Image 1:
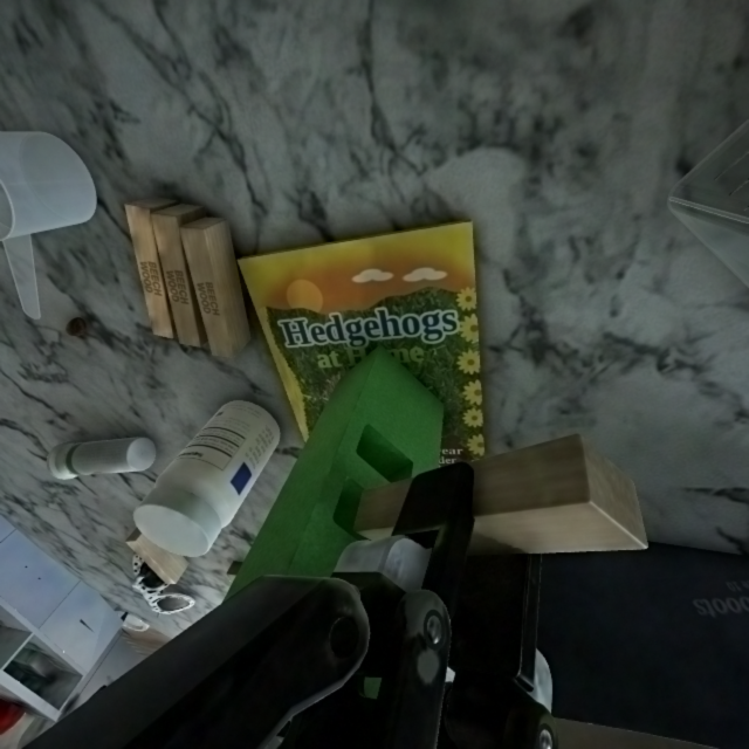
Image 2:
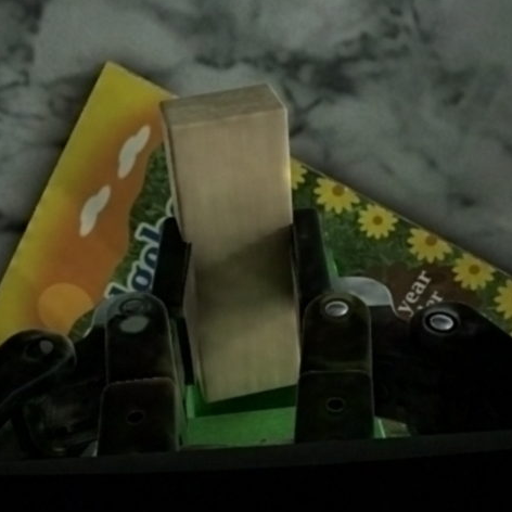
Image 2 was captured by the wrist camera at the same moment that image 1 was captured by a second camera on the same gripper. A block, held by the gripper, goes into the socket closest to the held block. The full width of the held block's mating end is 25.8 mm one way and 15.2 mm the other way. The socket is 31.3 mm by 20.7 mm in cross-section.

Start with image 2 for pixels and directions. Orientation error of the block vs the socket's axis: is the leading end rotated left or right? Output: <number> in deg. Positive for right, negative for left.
-1
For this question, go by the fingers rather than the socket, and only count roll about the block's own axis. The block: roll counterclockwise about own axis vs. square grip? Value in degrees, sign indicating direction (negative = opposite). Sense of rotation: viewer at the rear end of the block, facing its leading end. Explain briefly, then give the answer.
Across its leading end, its midline runs from (200, 386) to (294, 366)
Square in the fingers, that would run from (199, 380) to (296, 372)
So it's rolled about 12° counterclockwise
Answer: 12
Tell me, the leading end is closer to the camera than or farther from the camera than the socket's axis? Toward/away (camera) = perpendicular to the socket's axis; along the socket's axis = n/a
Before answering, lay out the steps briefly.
Image 2: leading end at (247, 376), socket at (244, 392)
Image 1: leading end at (383, 524), socket at (370, 521)
Let g be the gap along the axis, d the offset away from image 2's camera, and s the offset to the right in image 2
s ≈ 1.4 mm
In image 2 it looks 3.9 mm out along the axis: 0.88 g + 0.48 d = 3.9
In image 1 it looks 3.0 mm across the axis (down is positive): -0.68 d + 0.73 s = 3.0
Solving: g = 6.0 mm, d = -2.9 mm
Answer: Closer
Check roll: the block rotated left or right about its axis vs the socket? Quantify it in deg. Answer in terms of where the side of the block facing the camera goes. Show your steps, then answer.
Across its leading end, its midline runs from (200, 386) to (294, 366)
Matched to the socket, that would run from (199, 380) to (296, 371)
So it's rolled about 11° right
Answer: 11° right
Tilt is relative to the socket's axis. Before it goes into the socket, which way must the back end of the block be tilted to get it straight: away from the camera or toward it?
The back end must be tilted 14° away from the camera.
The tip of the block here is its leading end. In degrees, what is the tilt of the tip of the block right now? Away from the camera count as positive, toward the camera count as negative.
+14°
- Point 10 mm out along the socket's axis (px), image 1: (389, 511)
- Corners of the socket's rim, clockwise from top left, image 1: (347, 474), (404, 521), (396, 570), (330, 521)
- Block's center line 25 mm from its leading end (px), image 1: (435, 515)
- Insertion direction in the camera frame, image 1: [-0.67, 0.54, 0.51]
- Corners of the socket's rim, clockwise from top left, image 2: (189, 380), (300, 367), (305, 405), (183, 419)
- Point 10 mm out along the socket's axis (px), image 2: (239, 358)
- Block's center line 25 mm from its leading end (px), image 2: (238, 298)
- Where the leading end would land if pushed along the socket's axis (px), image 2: (250, 396)
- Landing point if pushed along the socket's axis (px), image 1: (372, 530)
